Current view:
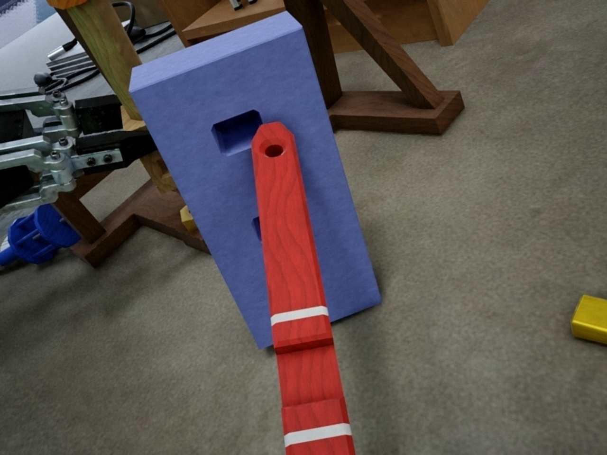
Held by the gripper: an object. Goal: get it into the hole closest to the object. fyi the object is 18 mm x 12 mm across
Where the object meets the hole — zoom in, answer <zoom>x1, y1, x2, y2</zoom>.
<zoom>160, 60, 380, 280</zoom>
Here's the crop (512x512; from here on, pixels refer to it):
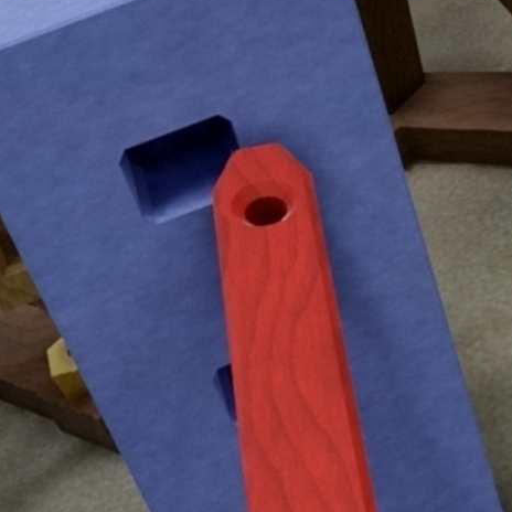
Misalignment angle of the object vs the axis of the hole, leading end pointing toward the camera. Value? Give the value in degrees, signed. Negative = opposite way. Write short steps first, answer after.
Leading end at (260, 166)
50 mm back along its center line: (290, 366)
If it were straight, that would be at (315, 288)
The difference has a component of 72.4 px away from the camera
At about 5.5 px/mm, that's 72.4 / 5.5 = 13.2 mm
Its tail end leans asin(13.2 / 50) = 15° that way, so its leading end points toward the camera
Answer: 15
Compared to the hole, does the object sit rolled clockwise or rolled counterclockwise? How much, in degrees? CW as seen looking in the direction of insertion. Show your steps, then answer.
Across its leading end, its midline runs from (232, 171) to (287, 161)
Matched to the hole, that would run from (233, 174) to (286, 158)
So it's rolled about 7° clockwise
Answer: 7 degrees clockwise
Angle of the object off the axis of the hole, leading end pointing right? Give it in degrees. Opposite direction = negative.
9
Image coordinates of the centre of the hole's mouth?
(186, 170)
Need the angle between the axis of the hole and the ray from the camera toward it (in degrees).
23
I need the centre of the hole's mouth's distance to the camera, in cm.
24.0 cm
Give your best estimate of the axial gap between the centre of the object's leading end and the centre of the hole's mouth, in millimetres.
4.0
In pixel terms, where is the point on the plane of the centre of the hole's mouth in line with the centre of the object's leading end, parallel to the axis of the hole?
(256, 158)
